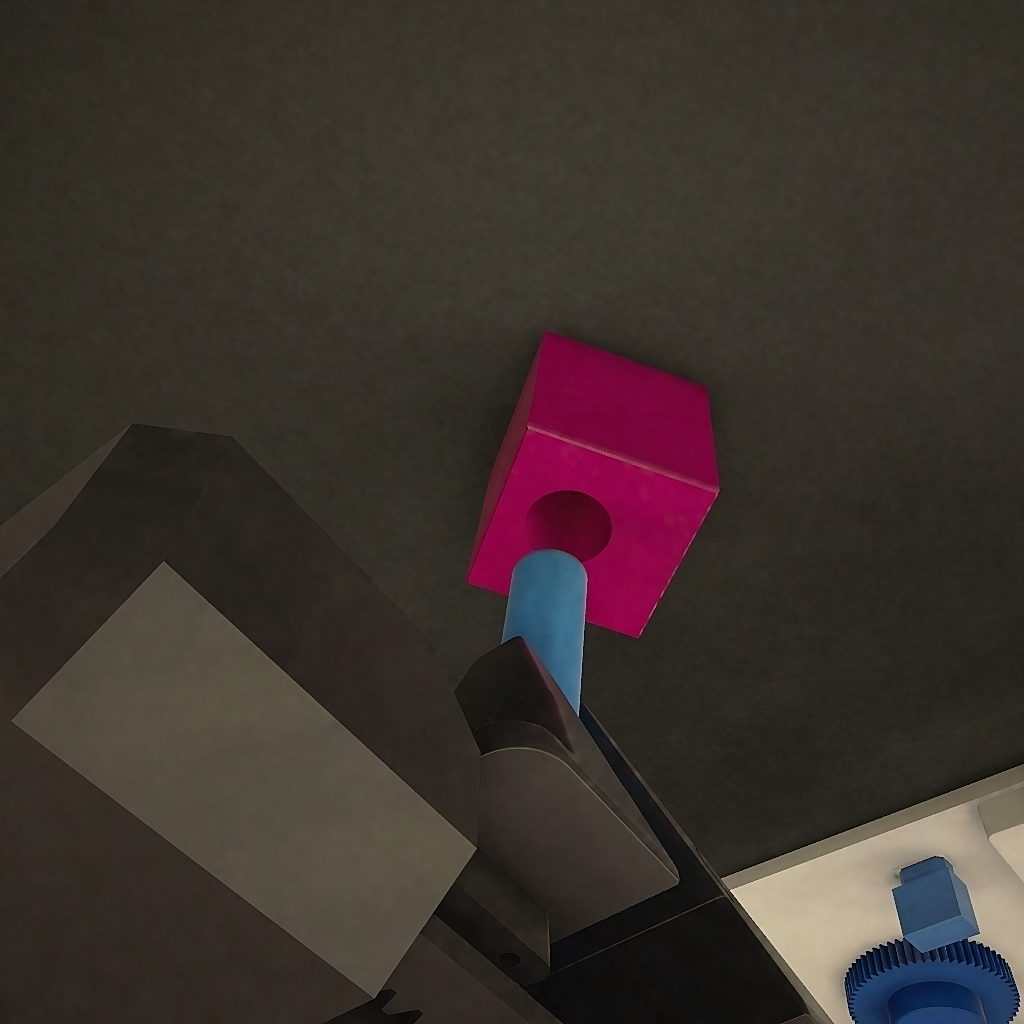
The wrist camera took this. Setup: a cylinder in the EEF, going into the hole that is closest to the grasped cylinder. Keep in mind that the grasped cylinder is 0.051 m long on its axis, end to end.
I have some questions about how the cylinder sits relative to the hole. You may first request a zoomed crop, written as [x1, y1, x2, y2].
[420, 400, 710, 690]
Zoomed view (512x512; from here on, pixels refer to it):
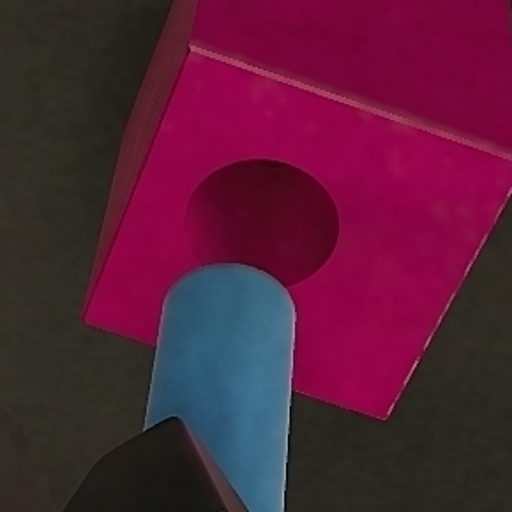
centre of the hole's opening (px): (260, 226)
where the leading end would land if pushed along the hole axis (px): (242, 208)
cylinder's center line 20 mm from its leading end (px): (217, 425)
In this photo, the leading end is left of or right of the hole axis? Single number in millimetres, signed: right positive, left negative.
-2.7
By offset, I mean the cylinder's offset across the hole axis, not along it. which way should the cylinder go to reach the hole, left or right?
right
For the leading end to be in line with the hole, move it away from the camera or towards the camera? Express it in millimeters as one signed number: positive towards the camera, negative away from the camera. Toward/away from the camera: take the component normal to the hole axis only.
-2.6
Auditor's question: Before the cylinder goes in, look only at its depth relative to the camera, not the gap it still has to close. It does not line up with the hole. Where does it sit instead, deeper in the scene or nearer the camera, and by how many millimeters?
Nearer the camera, 2.6 mm
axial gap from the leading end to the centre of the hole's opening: 22.5 mm
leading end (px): (229, 313)
